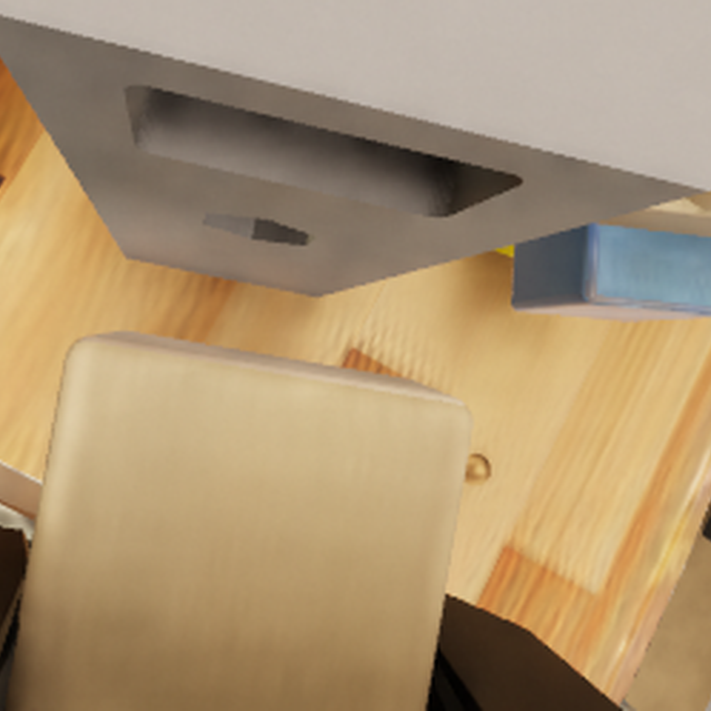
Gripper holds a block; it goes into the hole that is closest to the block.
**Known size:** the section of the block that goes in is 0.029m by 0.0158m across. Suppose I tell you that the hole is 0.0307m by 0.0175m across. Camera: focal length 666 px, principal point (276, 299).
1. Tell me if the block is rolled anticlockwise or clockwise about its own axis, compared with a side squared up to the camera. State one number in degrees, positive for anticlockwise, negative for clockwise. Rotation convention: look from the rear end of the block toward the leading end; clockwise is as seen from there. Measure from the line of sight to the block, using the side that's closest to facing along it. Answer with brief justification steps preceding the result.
Across its leading end, its midline runs from (90, 328) to (449, 389)
Square to the camera, that would run from (93, 327) to (452, 391)
So it's rolled about 3° clockwise
Answer: -3

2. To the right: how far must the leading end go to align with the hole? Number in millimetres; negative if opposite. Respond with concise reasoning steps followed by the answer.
Leading end at (272, 359), hole at (311, 163)
Gap along the axis ≈ 16.8 mm
Pushed straight in, it lands at (310, 155)
Its miss has a component of 2.4 px to the left
Scale that way ≈ 12.08 px/mm
Offset = 2.4 / 12.08 = 0.2 mm
Answer: 0.2

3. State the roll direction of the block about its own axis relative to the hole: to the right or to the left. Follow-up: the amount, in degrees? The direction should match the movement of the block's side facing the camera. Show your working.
Across its leading end, its midline runs from (90, 328) to (449, 389)
Matched to the hole, that would run from (87, 328) to (443, 387)
So it's rolled about 5° to the left
Answer: left, 5 deg

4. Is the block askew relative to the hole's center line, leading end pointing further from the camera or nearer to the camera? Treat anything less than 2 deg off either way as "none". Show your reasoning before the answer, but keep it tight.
If it were straight, the block would be seen about 90° from end-on
It's seen about 94° from end-on
Its rear end leans 94 - 90 = 4° further from the camera, so its leading end points nearer to the camera
Answer: nearer
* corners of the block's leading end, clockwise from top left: (63, 332), (110, 325), (423, 379), (484, 403)
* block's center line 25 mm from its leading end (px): (217, 673)
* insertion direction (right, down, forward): [0.19, -0.98, 0.08]
